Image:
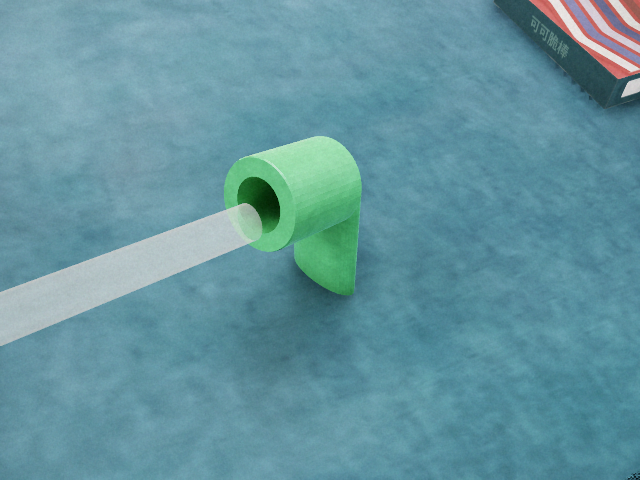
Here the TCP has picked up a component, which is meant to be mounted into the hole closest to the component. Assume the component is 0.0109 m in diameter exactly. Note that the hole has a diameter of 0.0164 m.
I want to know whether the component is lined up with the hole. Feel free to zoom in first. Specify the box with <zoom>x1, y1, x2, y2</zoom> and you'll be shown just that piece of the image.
<zoom>130, 110, 360, 340</zoom>
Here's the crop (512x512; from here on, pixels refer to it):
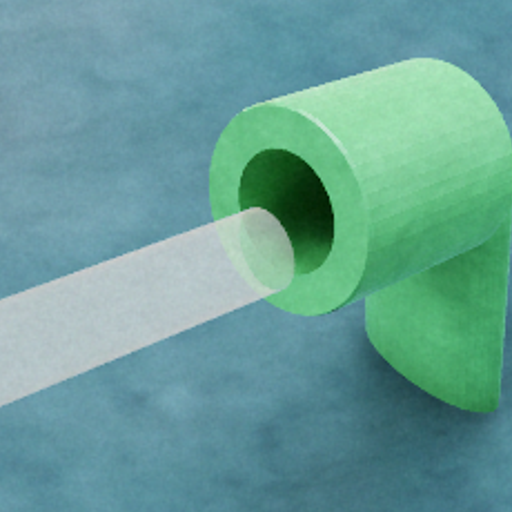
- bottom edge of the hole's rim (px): (309, 273)

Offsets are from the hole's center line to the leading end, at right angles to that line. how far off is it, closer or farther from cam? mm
farther, 3 mm

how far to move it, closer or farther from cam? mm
closer, 3 mm

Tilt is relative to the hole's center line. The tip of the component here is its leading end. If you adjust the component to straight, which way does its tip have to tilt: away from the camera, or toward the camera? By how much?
Away from the camera, 8 degrees
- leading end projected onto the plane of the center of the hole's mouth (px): (282, 243)
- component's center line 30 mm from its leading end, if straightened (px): (79, 322)
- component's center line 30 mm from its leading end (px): (61, 329)

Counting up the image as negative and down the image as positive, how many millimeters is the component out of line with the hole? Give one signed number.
+4 mm
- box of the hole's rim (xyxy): [238, 148, 334, 274]
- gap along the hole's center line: 3 mm
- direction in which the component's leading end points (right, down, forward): [0.71, -0.32, 0.62]
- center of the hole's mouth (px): (285, 212)
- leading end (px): (266, 249)
